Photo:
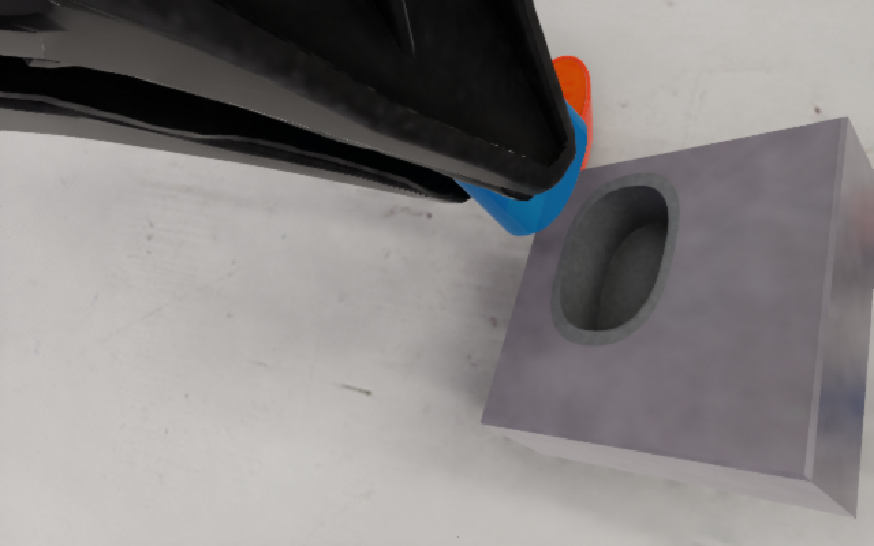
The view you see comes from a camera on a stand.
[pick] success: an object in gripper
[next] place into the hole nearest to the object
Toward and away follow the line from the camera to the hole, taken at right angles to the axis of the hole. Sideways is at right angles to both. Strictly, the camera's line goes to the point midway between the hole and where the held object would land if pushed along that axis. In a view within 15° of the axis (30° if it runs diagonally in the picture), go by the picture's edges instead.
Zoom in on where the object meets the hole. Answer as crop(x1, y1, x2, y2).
crop(420, 40, 760, 380)
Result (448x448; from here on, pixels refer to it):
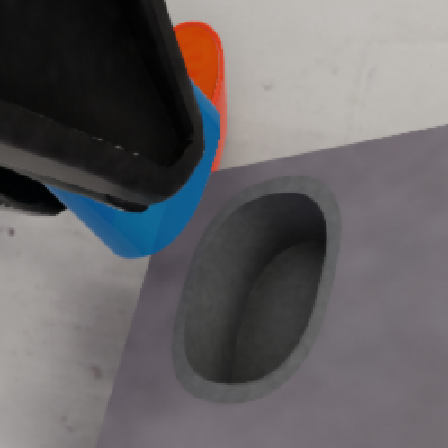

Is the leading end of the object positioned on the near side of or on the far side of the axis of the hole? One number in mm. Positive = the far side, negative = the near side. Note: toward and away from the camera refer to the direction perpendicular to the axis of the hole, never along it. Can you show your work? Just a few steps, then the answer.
Leading end at (163, 178), hole at (252, 284)
Gap along the axis ≈ 21.8 mm
Pushed straight in, it lands at (242, 253)
Its miss has a component of 29.2 px to the far side
Scale that way ≈ 4.72 px/mm
Offset = 29.2 / 4.72 = 6.2 mm
So: 6.2
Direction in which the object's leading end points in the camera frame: [0.65, 0.49, 0.59]
